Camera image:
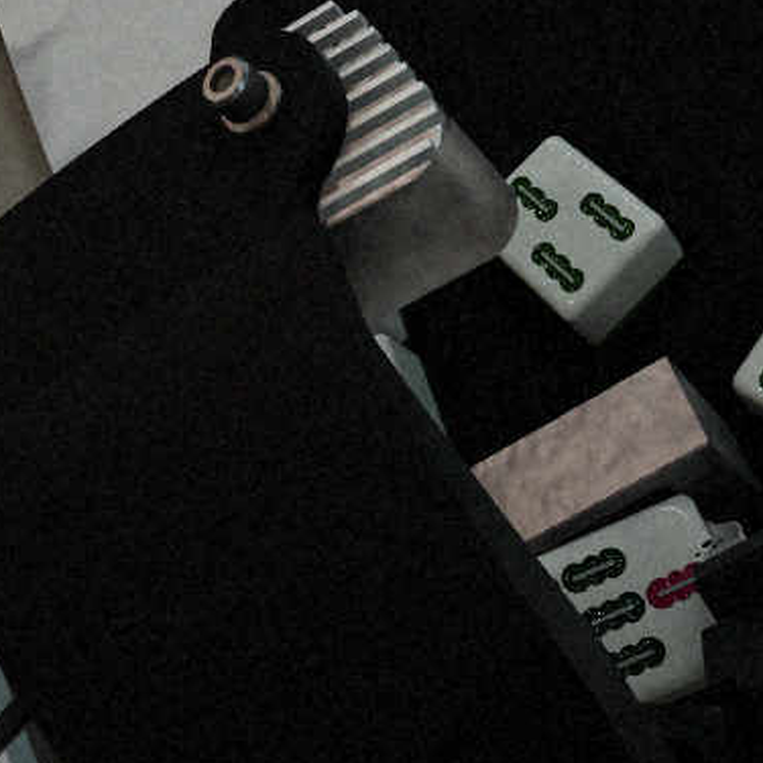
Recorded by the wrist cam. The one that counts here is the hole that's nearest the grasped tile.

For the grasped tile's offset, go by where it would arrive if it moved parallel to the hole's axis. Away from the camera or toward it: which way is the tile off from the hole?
toward
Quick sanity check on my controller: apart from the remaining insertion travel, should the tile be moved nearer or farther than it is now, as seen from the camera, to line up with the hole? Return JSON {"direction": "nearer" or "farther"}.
{"direction": "farther"}
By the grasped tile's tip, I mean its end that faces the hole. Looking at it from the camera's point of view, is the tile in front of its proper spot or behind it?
front
